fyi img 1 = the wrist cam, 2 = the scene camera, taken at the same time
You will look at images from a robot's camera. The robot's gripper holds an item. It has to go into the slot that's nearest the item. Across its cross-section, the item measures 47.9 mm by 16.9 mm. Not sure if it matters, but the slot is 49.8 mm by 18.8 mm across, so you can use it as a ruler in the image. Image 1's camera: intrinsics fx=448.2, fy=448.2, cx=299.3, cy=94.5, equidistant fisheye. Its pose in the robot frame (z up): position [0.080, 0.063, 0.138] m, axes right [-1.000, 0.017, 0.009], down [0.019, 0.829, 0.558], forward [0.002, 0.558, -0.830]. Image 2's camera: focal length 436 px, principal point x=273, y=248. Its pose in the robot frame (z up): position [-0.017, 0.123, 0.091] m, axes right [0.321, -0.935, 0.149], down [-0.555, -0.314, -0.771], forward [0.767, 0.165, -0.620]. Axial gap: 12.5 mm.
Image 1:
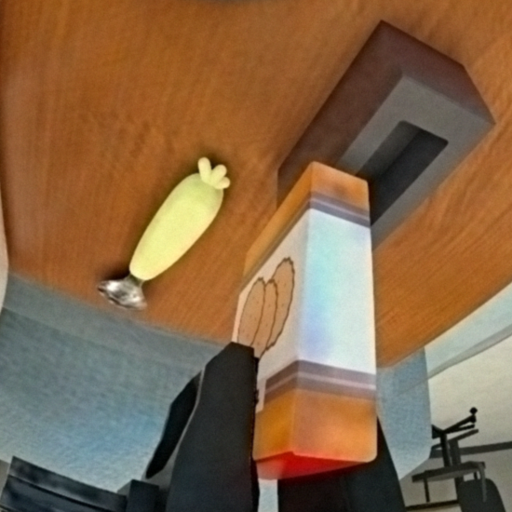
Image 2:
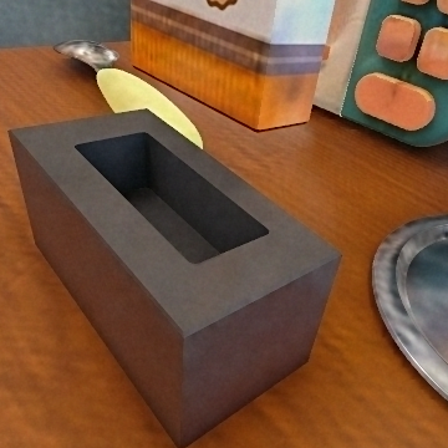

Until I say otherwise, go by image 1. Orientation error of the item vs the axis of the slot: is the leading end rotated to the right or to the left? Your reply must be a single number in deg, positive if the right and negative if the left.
4
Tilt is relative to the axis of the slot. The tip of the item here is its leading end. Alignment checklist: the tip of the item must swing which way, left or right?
left
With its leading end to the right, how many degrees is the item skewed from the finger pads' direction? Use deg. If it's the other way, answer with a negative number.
0
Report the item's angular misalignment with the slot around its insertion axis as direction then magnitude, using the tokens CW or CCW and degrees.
CCW 3
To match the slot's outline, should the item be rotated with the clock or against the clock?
with
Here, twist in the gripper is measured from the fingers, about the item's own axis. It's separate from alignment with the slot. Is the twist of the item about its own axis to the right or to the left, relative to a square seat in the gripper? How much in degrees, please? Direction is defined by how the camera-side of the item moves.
left, 3 degrees
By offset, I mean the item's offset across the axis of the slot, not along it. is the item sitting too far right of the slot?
no
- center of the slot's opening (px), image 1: x=378, y=185
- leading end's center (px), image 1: x=301, y=219
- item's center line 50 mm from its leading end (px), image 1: x=287, y=381
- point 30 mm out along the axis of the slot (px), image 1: x=393, y=263
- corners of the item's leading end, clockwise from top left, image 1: x=312, y=156, x=369, y=179, x=293, y=266, x=246, y=250
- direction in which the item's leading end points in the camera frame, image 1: [0.07, -0.56, 0.82]
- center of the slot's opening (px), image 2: x=164, y=185
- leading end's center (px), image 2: x=214, y=95
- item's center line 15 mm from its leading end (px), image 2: x=220, y=27
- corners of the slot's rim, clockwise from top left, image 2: x=72, y=145, x=145, y=131, x=272, y=232, x=192, y=265
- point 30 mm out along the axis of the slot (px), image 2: x=163, y=36
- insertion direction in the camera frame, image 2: [-0.15, 0.77, 0.62]
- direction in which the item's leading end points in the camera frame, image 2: [-0.17, 0.81, 0.56]
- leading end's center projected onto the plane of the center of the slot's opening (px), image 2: x=211, y=142
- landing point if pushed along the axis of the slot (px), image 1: x=301, y=189
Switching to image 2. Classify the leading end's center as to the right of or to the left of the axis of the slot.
right
